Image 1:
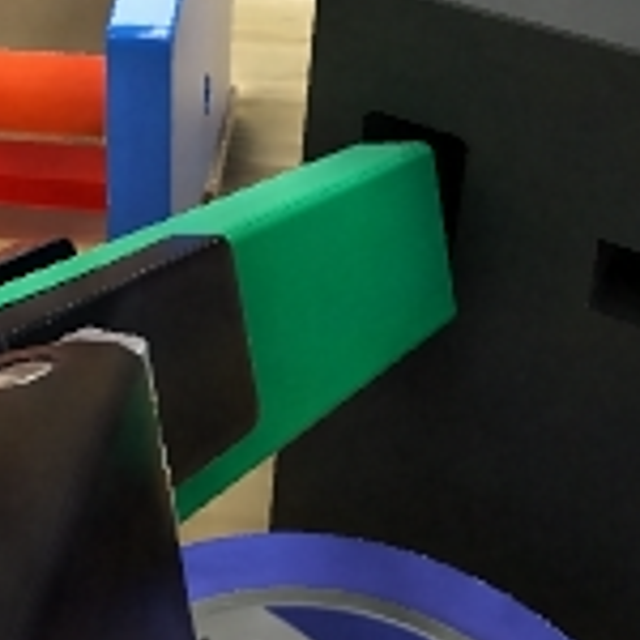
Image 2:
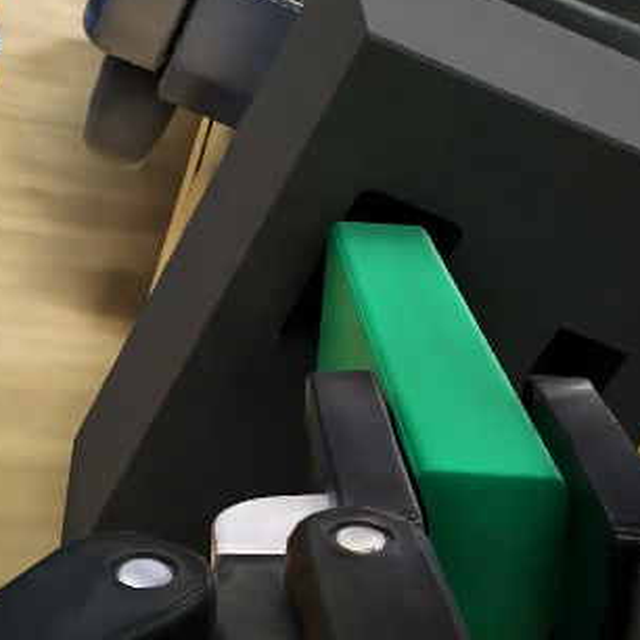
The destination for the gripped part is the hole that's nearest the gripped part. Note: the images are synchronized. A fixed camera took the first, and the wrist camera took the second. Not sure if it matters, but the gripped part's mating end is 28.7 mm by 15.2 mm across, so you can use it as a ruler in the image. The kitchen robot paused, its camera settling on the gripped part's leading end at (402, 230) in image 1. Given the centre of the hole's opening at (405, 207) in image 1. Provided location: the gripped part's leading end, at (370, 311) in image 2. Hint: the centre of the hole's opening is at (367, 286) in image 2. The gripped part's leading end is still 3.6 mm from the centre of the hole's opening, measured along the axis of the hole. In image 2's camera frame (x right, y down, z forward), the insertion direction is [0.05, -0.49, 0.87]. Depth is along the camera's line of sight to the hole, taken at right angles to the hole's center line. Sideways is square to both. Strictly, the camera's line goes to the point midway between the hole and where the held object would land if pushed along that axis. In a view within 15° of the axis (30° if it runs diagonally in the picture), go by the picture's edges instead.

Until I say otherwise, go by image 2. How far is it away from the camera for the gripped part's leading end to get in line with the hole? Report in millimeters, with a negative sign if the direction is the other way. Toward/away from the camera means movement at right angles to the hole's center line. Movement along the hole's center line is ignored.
-2.4
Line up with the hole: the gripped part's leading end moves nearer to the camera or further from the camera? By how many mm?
Nearer, 2.4 mm
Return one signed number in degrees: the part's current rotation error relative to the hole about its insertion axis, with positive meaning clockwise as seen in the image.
-21
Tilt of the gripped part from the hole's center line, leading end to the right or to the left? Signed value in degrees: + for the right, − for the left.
-3
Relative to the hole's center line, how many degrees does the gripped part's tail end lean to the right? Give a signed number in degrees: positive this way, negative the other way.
+3
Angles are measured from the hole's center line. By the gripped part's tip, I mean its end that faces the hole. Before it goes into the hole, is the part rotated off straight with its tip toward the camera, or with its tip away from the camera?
It's rotated with its tip away from the camera.
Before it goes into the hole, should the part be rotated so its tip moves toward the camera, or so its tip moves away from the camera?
It should be rotated so its tip moves toward the camera.
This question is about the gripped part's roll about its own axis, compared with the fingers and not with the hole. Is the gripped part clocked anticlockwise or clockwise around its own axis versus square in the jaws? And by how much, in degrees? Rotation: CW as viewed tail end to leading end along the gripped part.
Clockwise, 2 degrees
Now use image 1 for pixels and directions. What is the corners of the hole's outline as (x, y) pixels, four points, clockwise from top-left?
(365, 107), (469, 140), (445, 305), (347, 267)
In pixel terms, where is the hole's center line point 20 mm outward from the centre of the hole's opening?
(353, 267)
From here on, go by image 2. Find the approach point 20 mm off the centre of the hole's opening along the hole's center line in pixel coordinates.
(380, 358)
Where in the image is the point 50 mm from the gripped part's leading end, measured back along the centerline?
(416, 442)
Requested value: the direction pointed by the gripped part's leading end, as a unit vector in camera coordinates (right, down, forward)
[0.05, -0.27, 0.96]
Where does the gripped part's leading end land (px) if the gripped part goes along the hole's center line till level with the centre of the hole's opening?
(368, 299)
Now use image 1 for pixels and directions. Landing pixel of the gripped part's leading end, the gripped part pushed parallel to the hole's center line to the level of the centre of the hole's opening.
(411, 220)
